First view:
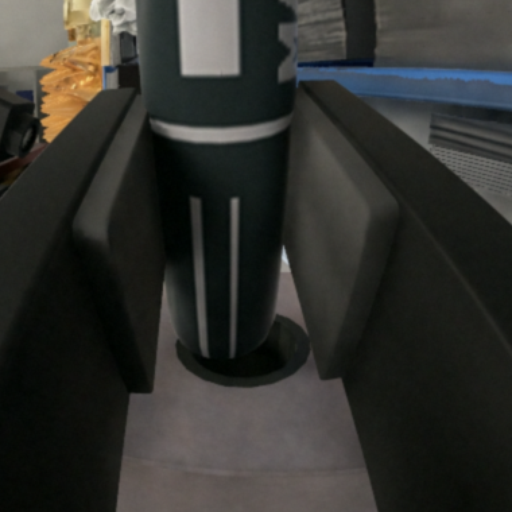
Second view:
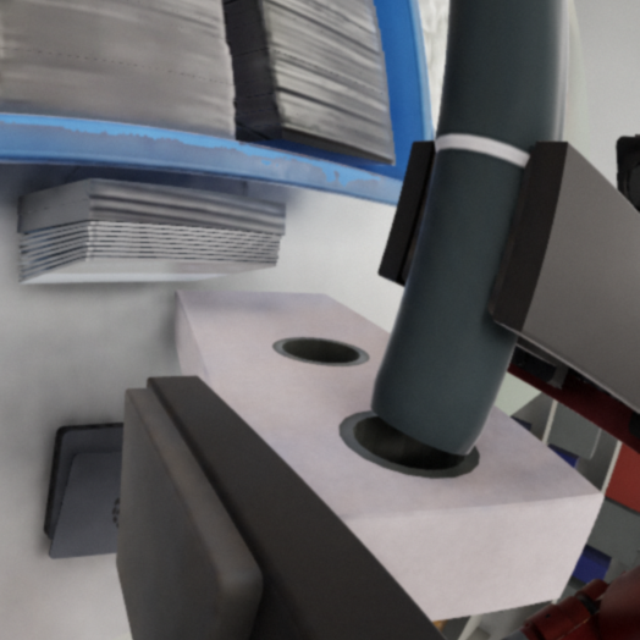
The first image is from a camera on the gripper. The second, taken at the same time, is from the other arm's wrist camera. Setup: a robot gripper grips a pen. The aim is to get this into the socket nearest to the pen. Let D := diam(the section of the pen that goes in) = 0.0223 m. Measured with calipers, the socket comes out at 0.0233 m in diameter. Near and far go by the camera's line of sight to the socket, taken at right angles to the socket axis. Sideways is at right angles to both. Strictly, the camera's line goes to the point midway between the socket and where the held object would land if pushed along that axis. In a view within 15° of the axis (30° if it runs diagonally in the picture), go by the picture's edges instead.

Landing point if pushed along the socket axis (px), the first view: [222, 338]
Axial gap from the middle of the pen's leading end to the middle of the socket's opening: 4.7 mm
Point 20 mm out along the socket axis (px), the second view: [428, 335]
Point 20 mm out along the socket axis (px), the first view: [244, 262]
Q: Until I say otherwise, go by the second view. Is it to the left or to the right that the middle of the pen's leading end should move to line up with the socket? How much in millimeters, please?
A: 1.4 mm left
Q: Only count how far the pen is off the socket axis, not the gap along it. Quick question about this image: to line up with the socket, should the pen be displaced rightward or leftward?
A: It should be displaced leftward.
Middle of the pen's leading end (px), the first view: [222, 321]
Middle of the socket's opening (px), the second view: [410, 440]
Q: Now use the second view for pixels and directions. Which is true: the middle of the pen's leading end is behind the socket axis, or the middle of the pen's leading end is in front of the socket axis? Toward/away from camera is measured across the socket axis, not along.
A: In front
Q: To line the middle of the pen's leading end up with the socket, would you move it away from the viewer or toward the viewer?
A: Away
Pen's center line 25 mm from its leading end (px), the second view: [467, 290]
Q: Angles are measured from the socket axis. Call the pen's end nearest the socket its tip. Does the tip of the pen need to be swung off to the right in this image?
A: Yes.
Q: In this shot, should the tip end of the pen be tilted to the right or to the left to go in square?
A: It should be tilted to the right.
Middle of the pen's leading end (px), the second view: [420, 427]
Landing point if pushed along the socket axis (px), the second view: [414, 451]
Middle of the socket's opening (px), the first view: [243, 342]
